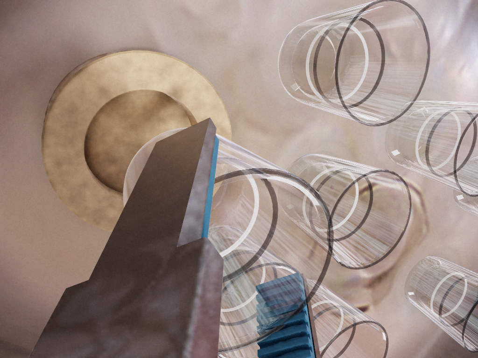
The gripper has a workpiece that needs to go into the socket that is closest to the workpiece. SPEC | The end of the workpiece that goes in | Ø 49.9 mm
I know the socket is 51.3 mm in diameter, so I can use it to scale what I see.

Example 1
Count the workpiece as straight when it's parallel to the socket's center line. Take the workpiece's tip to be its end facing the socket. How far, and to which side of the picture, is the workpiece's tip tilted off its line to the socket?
2° to the right
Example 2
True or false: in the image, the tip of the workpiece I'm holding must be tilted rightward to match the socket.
False
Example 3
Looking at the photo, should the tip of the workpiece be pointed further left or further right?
It should be pointed further left.
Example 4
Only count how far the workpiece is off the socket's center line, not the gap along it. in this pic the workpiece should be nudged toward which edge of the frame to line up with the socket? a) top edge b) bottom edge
a
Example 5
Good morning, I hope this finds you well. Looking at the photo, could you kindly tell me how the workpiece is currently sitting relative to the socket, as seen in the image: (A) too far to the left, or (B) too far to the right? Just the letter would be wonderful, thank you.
B
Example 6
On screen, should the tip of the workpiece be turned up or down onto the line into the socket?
down
